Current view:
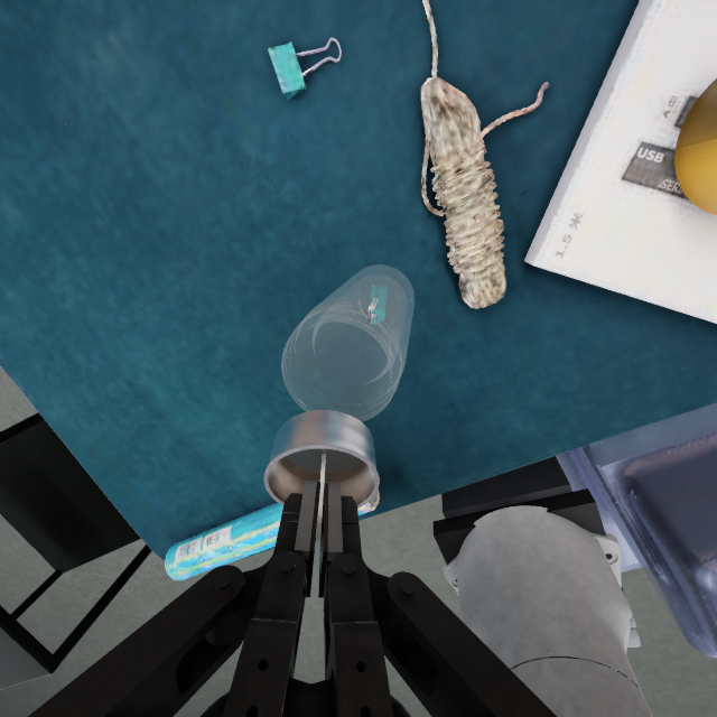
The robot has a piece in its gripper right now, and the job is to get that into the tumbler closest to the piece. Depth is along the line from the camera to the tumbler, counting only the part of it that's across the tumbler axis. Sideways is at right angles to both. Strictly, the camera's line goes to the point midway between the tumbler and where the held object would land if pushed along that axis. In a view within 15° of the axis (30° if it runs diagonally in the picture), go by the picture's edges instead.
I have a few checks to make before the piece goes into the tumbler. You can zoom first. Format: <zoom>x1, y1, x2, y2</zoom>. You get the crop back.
<zoom>190, 280, 540, 630</zoom>
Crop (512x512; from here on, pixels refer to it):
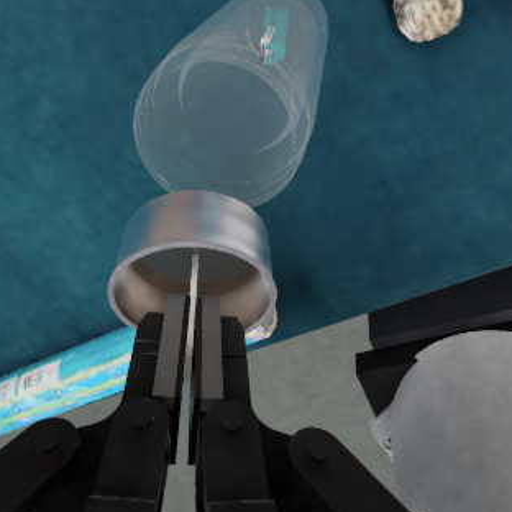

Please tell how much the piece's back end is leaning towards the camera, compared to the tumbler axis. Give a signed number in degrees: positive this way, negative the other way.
-11

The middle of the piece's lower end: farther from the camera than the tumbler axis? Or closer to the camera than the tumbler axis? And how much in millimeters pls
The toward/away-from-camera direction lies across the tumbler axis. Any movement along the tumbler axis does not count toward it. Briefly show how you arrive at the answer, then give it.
Leading end at (196, 241), tumbler at (215, 136)
Gap along the axis ≈ 23.8 mm
Pushed straight in, it lands at (212, 205)
Its miss has a component of 63.4 px farther from the camera
Scale that way ≈ 2.44 px/mm
Offset = 63.4 / 2.44 = 26.0 mm
Answer: 26.0 mm farther
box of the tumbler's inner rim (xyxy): [141, 61, 293, 204]
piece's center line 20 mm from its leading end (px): (193, 293)
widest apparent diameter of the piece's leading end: 144 px
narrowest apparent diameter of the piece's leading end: 96 px
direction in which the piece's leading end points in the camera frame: [-0.02, -0.60, 0.80]
